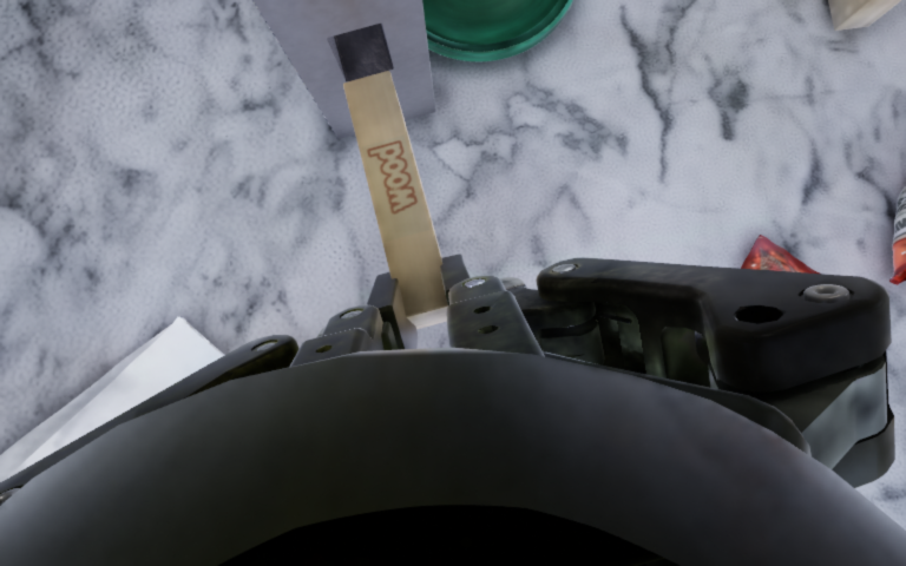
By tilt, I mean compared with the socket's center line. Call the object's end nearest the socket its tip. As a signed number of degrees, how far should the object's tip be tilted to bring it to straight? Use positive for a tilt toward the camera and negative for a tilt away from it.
+6.4°

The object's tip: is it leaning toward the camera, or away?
away

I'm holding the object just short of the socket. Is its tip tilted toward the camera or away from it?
Away from the camera.

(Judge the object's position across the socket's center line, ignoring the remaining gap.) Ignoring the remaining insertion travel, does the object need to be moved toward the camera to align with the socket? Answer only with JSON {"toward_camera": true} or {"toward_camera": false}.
{"toward_camera": true}
